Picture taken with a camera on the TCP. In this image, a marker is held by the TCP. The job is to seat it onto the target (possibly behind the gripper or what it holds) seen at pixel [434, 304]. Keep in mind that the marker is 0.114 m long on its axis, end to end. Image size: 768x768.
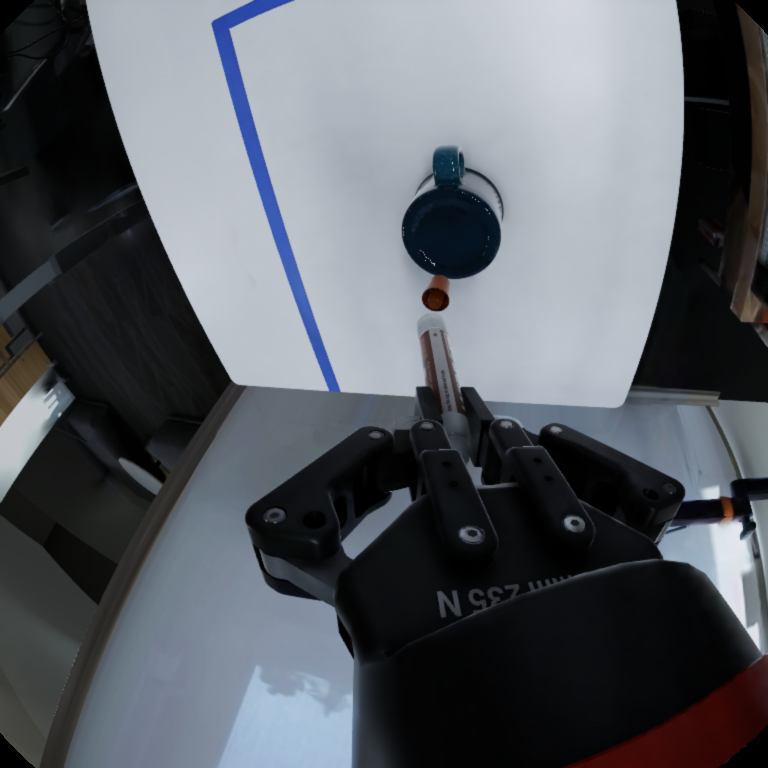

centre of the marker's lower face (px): [431, 325]
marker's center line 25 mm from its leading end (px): [435, 349]
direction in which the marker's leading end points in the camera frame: [0.00, -0.67, 0.74]
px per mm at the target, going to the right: 1.5
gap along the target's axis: 20 mm
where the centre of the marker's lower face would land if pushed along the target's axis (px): [435, 308]
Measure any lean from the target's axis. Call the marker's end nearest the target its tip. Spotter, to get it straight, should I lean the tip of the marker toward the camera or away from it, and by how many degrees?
Toward the camera, 5.8°
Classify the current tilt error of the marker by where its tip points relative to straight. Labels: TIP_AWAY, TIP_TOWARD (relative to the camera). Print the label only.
TIP_AWAY
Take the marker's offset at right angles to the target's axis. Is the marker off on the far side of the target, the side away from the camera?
Yes
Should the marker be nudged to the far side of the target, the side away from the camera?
No
